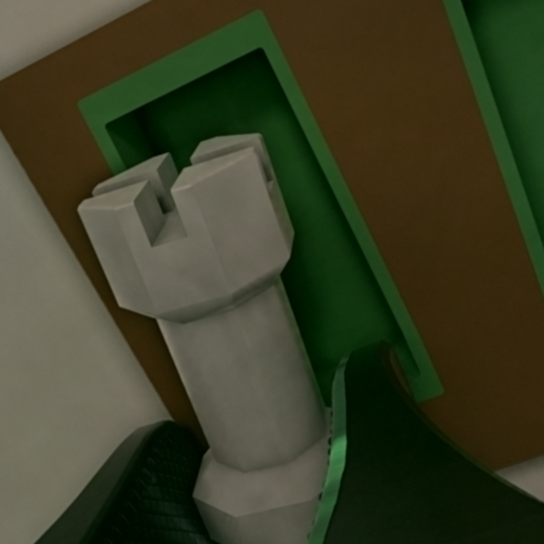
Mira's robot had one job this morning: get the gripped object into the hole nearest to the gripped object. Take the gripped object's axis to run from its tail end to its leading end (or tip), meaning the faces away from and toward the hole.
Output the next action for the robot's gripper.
Twist the gripped object 7 deg counterclockwise, as seen from its tail end. Shift the gripped object 0.6 mm right and 7.5 mm to the near side. Then slide it straight in.
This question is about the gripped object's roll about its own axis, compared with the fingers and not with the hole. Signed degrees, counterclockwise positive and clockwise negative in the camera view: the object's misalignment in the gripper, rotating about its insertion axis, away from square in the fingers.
-7°
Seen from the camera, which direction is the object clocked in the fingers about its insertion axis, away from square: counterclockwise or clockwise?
clockwise
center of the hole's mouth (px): (266,258)
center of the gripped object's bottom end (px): (248,311)
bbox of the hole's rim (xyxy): [95, 41, 421, 433]
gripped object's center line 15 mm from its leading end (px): (234,364)
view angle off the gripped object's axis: 25 deg
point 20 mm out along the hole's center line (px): (250,325)
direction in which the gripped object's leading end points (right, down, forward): [0.09, -0.45, 0.89]
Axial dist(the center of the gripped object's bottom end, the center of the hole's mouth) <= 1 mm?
yes
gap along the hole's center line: 0.4 mm
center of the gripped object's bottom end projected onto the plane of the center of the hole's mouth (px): (248,310)
